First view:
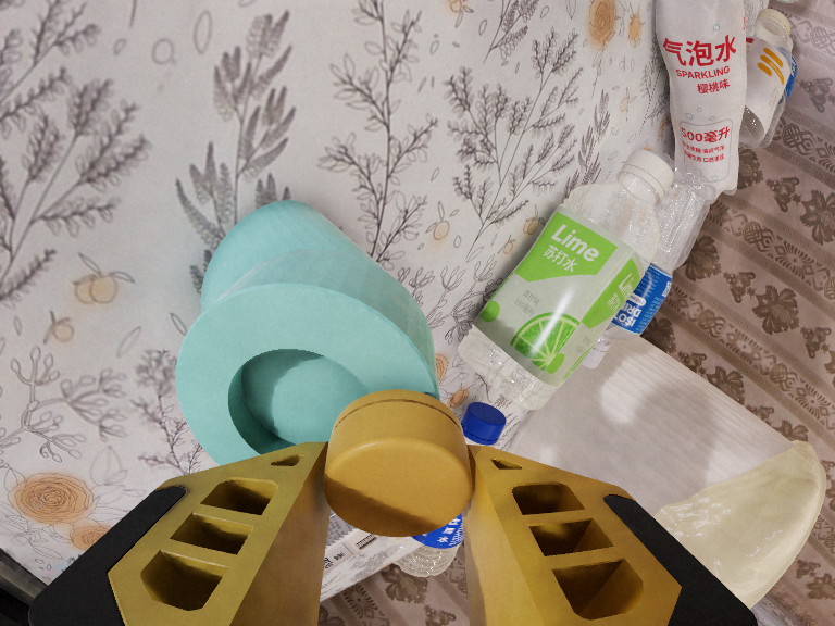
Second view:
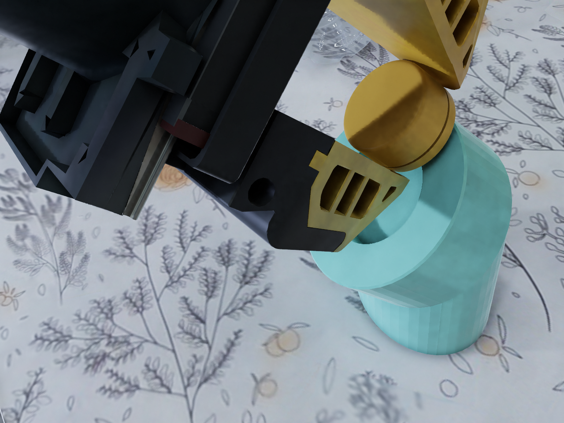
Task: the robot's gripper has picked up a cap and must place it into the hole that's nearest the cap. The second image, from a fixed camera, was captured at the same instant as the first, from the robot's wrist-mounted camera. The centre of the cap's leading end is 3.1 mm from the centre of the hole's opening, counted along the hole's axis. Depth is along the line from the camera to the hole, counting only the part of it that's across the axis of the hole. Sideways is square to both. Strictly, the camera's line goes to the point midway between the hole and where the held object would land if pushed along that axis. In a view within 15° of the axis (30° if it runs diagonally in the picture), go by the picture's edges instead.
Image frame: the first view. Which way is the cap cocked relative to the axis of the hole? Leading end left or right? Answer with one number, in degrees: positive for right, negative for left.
-1.2
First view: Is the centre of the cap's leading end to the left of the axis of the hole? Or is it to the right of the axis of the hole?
Right
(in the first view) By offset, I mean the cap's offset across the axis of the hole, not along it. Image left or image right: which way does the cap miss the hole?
Image right
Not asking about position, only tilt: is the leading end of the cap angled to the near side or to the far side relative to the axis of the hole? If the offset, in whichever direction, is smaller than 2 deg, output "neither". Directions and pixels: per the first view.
neither
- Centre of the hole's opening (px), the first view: (300, 417)
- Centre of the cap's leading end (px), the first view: (397, 442)
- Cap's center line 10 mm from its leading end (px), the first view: (397, 474)
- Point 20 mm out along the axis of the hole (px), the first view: (279, 478)
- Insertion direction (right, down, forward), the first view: [-0.02, -0.39, 0.92]
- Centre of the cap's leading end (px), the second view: (412, 127)
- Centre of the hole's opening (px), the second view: (375, 190)
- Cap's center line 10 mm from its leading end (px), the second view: (393, 113)
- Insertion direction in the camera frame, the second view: [0.72, 0.32, 0.61]
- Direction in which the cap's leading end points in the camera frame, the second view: [0.71, 0.33, 0.62]
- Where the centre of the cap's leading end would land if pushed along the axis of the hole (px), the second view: (418, 131)
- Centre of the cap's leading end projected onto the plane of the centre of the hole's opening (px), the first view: (397, 434)
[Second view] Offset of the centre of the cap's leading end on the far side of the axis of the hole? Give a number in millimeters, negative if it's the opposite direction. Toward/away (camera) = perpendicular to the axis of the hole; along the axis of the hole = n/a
-2
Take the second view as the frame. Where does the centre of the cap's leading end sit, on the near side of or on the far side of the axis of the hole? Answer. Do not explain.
Near side
